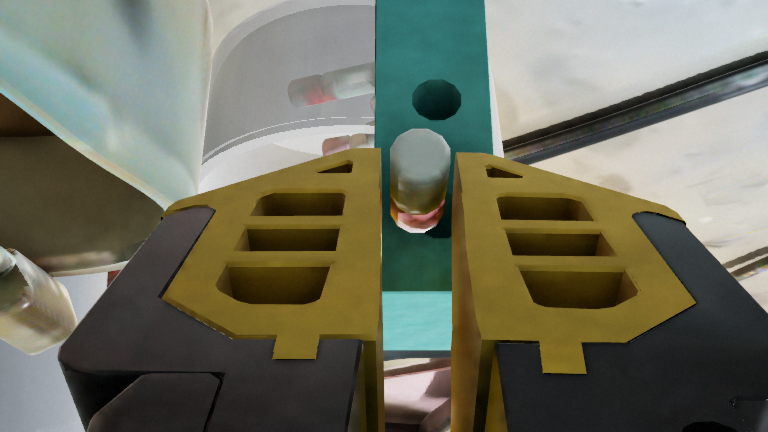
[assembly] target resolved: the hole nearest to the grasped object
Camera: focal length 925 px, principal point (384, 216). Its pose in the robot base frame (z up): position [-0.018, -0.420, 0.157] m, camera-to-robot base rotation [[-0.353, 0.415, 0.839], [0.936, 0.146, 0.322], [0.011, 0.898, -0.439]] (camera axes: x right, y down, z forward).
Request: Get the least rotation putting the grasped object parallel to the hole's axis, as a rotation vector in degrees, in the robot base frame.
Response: [2, -6, 0]
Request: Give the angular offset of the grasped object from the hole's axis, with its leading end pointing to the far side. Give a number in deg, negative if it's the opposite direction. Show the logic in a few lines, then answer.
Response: If it were straight, the grasped object would be seen about 26° from end-on
It's seen about 20° from end-on
Its tail end leans 26 - 20 = 6° to the near side, so its leading end points to the far side
Answer: 6
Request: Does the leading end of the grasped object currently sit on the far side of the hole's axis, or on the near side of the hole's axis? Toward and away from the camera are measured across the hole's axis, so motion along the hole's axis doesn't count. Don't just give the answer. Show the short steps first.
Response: Leading end at (416, 210), hole at (439, 214)
Gap along the axis ≈ 10.1 mm
Pushed straight in, it lands at (415, 237)
Its miss has a component of 24.2 px to the near side
Scale that way ≈ 5.39 px/mm
Offset = 24.2 / 5.39 = 4.5 mm
Answer: near side
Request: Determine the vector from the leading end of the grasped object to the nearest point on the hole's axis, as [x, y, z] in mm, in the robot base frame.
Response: [-1.5, 4.0, -4.1]
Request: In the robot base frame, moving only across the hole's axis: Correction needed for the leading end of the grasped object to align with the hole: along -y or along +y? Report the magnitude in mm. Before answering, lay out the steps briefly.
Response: Move right ≈ 3.8 mm, along [-0.36, 0.93, 0.11]
Move to the far side ≈ 4.5 mm, along [-0.04, 0.10, -0.99]
y: 3.8 × 0.93 + 4.5 × 0.1 = 4.0 mm
Answer: 4.0 mm +y
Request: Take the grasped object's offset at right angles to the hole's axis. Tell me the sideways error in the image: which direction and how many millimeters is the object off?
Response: Left, 3.8 mm
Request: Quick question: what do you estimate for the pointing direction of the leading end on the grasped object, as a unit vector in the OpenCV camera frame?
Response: [0.01, 0.33, 0.94]
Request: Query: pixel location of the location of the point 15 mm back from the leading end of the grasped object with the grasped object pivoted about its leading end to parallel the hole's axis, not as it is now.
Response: (419, 163)
